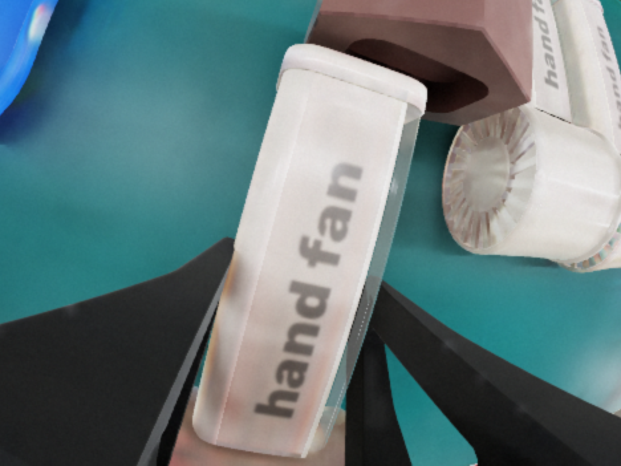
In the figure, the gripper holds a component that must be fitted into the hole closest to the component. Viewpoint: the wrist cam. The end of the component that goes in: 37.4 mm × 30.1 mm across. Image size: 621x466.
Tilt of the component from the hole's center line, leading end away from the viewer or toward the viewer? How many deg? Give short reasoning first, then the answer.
If it were straight, the component would be seen about 67° from end-on
It's seen about 68° from end-on
Its back end leans 68 - 67 = 1° away from the viewer, so its leading end points toward the viewer
Answer: Toward, 1°
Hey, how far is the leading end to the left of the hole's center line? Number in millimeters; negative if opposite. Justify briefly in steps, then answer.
Leading end at (351,79), hole at (408,81)
Gap along the axis ≈ 2.3 mm
Pushed straight in, it lands at (353,71)
Its miss has a component of 56.3 px to the left
Scale that way ≈ 3.75 px/mm
Offset = 56.3 / 3.75 = 15.0 mm
Answer: 15.0
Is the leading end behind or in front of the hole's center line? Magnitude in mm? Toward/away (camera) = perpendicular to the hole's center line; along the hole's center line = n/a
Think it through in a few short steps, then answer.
Leading end at (351,79), hole at (408,81)
Gap along the axis ≈ 2.3 mm
Pushed straight in, it lands at (353,71)
Its miss has a component of 3.2 px away from the viewer
Scale that way ≈ 1.53 px/mm
Offset = 3.2 / 1.53 = 2.1 mm
Answer: Behind, 2.1 mm
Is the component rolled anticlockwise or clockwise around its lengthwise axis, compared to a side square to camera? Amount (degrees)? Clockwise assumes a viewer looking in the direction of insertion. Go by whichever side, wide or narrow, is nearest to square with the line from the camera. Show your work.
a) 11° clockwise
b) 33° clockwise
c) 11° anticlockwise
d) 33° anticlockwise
Across its leading end, its midline runs from (284,58) to (413,100)
Square to the camera, that would run from (284,63) to (417,97)
So it's rolled about 11° clockwise
Answer: a
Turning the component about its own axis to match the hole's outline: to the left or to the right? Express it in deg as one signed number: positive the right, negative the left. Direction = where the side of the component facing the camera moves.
1
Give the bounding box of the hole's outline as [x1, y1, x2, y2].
[334, 38, 489, 112]
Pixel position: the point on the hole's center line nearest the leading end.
(407,89)
